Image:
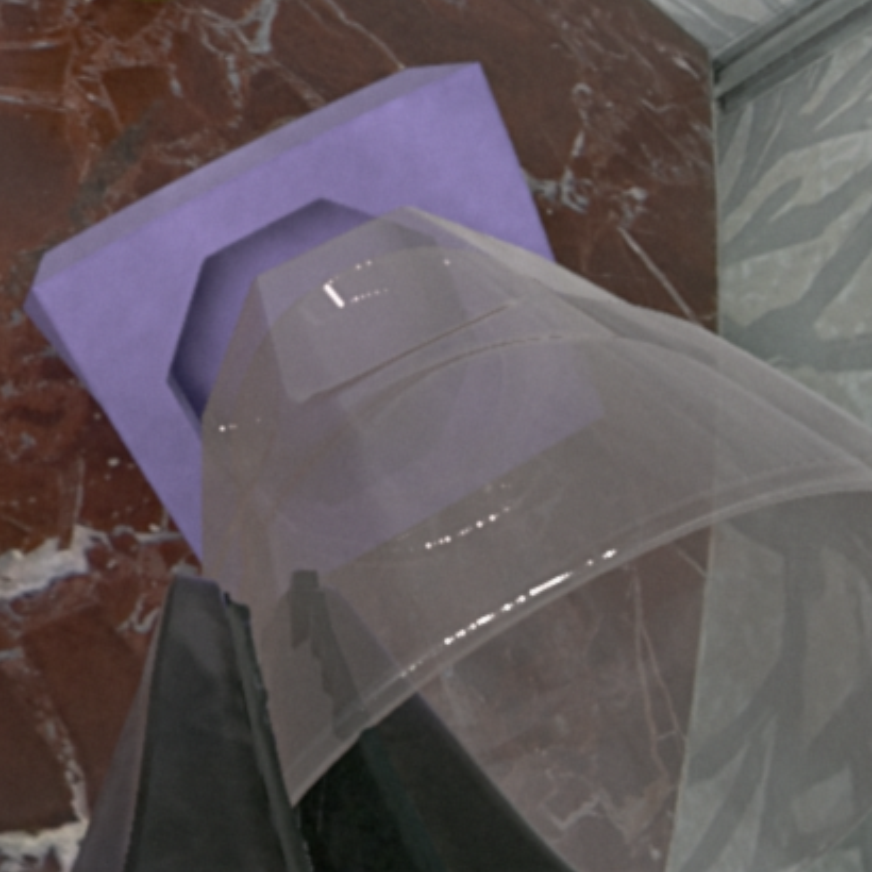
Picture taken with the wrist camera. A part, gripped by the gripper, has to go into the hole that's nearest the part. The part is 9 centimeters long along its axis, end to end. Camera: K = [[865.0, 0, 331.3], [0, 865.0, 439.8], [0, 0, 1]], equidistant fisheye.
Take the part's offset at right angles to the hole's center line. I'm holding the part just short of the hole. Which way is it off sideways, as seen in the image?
Left.
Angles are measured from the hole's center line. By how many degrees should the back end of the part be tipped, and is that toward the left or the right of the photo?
2°, toward the right.
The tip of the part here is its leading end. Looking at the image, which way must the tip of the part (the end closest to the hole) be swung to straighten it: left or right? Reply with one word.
left
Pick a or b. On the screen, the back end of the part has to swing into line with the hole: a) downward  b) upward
b
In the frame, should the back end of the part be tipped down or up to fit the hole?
up
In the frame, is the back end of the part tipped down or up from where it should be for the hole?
down
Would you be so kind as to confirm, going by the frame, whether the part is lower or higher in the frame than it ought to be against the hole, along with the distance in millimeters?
Higher, 10.5 mm
